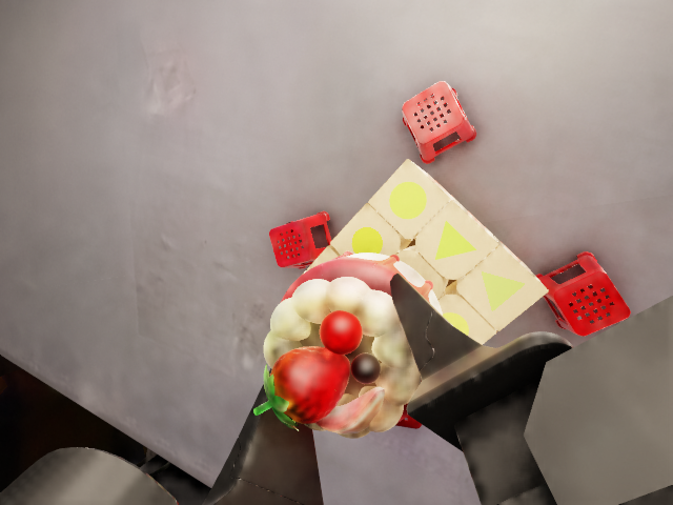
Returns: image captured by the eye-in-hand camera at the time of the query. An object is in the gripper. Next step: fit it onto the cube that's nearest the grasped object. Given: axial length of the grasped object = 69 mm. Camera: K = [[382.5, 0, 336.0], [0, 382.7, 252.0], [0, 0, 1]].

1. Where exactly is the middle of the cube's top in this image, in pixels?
(407, 285)
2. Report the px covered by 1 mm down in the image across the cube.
2.0
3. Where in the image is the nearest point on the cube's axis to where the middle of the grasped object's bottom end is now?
(398, 295)
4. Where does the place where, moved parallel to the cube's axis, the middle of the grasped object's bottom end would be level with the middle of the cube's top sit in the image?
(384, 314)
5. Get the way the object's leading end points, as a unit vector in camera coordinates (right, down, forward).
[0.34, -0.10, 0.93]
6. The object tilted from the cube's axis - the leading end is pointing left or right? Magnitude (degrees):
0 degrees
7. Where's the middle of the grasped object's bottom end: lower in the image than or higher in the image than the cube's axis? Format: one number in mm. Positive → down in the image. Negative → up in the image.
+16
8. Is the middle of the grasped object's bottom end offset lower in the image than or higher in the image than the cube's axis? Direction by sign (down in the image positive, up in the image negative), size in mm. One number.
+16
